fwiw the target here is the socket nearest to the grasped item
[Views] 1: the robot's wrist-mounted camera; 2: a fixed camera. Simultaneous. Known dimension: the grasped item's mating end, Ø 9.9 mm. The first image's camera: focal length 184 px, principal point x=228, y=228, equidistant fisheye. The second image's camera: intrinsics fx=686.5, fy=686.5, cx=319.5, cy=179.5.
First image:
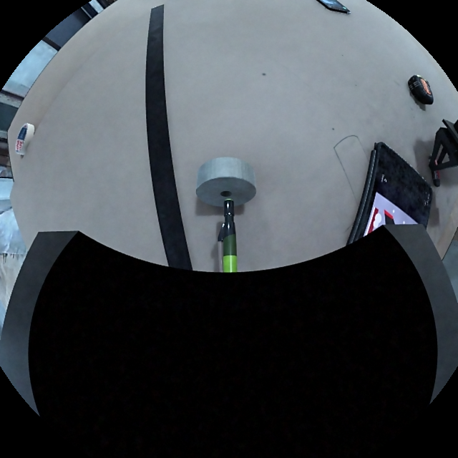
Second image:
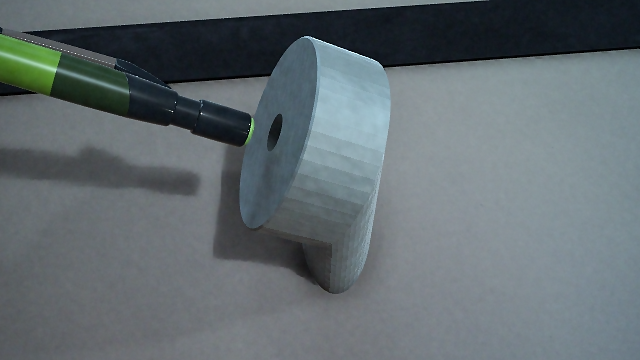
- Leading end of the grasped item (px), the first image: x=228, y=200
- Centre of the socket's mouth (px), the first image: x=226, y=193
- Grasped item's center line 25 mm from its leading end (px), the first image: x=229, y=225
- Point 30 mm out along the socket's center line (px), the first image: x=226, y=223
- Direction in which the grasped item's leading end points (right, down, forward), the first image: [-0.02, -0.95, 0.32]
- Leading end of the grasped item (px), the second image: x=250, y=132
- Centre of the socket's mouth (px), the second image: x=274, y=132
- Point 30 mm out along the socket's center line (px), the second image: x=170, y=101
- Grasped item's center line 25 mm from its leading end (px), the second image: x=162, y=106
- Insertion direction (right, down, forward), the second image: [0.90, 0.25, 0.36]
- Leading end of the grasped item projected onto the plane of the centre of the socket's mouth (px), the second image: x=274, y=139
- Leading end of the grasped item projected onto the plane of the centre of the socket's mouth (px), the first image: x=228, y=193
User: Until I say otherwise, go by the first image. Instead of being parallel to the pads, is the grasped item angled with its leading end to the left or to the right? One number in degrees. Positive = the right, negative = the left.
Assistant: 0
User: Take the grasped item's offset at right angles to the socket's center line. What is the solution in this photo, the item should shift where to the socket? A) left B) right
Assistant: A
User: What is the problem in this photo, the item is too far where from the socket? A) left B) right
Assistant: B
